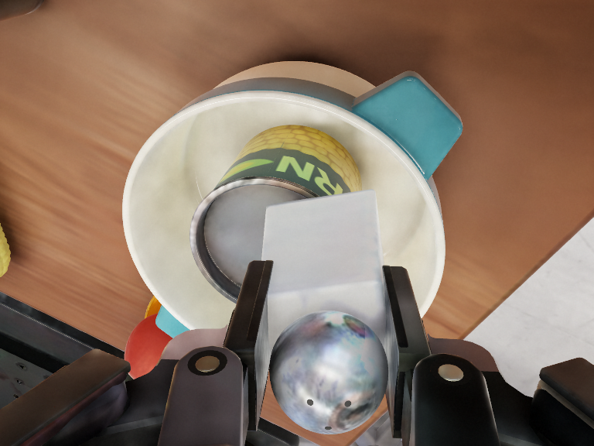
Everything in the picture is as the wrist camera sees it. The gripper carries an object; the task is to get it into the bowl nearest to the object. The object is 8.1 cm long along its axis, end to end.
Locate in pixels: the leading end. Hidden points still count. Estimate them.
[327, 240]
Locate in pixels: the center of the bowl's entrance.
[275, 254]
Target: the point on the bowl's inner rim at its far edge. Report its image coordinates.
[245, 355]
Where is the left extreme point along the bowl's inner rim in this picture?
[127, 206]
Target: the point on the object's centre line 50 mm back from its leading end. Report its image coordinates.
[327, 323]
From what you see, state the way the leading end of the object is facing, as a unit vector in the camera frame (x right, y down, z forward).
[0.05, -0.38, 0.92]
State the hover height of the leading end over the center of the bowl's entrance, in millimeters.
8.5 mm
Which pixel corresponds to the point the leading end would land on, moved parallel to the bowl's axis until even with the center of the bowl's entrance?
[330, 227]
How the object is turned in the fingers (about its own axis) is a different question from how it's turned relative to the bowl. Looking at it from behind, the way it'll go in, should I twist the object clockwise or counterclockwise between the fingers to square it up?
clockwise
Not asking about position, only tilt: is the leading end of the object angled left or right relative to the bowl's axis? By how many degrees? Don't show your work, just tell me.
left, 5°
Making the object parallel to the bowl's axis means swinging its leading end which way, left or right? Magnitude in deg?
right, 5°
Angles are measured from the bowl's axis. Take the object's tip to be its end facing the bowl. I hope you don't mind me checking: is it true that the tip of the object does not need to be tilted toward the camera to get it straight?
No
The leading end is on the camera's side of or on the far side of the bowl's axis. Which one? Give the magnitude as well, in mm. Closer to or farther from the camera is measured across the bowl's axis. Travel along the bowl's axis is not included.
camera's side, 19.6 mm
